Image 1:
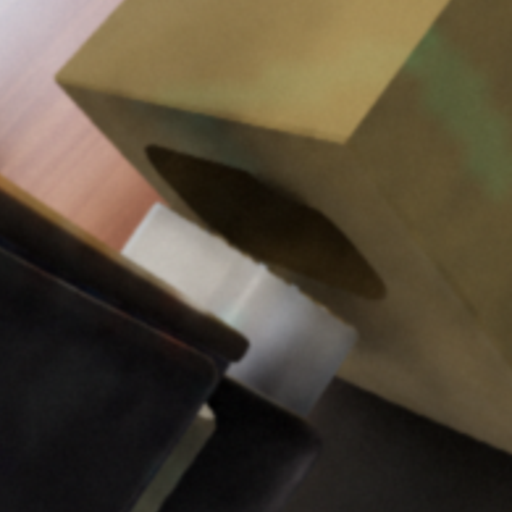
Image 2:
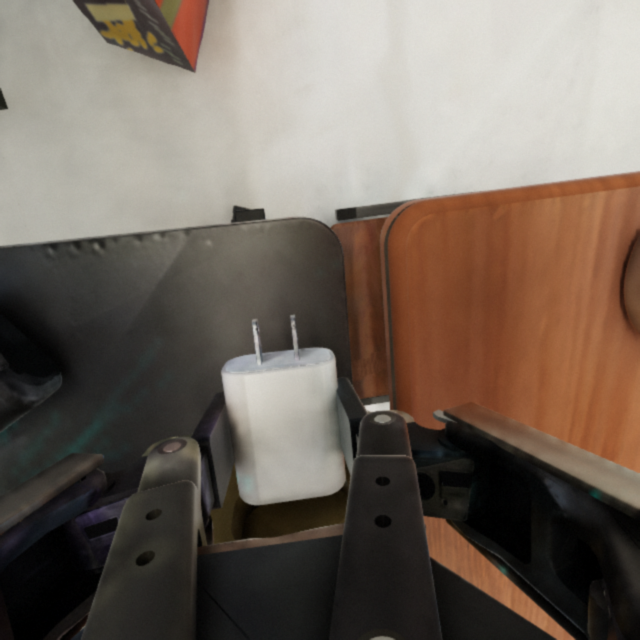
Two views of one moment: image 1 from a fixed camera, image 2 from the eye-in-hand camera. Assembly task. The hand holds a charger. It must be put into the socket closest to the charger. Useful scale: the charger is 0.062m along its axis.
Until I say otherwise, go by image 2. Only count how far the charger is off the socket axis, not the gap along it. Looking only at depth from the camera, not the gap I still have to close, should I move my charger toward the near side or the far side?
Toward the near side.

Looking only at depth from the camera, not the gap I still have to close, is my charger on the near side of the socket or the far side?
It's on the far side.

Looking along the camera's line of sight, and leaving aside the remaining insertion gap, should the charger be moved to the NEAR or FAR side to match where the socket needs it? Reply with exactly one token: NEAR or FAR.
NEAR

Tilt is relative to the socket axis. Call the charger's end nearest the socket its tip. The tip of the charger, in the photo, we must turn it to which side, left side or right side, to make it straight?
right

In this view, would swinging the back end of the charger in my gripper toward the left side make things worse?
No

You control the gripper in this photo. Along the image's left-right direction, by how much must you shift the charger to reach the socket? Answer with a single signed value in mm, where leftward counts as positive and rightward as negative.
+2.9 mm

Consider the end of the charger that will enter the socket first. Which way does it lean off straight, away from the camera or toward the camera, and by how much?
Toward the camera, 8°

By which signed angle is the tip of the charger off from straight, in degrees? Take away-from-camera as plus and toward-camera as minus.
-8°

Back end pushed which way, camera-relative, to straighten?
Toward the camera.
